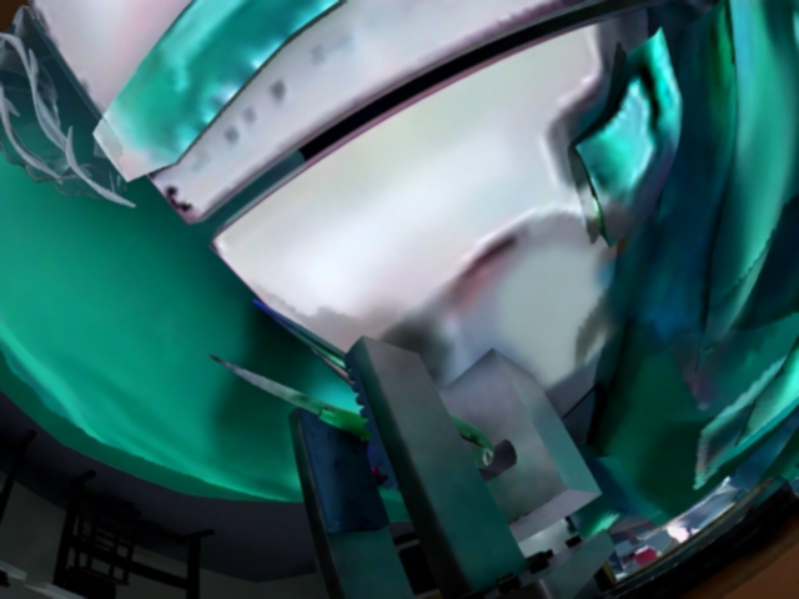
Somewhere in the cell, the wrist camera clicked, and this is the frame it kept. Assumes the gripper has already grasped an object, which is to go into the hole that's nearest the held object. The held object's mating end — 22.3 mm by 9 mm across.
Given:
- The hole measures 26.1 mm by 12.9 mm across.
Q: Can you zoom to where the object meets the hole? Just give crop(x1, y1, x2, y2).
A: crop(440, 420, 570, 550)
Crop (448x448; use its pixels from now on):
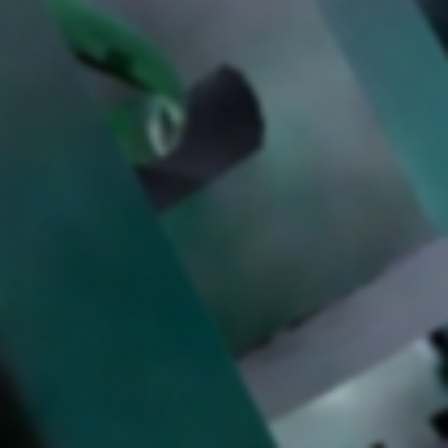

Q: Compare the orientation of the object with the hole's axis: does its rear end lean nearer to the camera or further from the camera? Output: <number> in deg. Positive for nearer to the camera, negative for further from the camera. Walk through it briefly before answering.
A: If it were straight, the object would be seen about 36° from end-on
It's seen about 39° from end-on
Its rear end leans 39 - 36 = 3° further from the camera, so its leading end points nearer to the camera
Final answer: -3
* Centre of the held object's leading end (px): (158, 126)
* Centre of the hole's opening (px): (175, 150)
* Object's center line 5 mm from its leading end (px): (135, 117)
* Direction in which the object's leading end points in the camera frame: [0.72, 0.52, 0.46]
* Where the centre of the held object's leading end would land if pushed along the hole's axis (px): (172, 130)
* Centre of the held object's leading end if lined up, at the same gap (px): (162, 147)
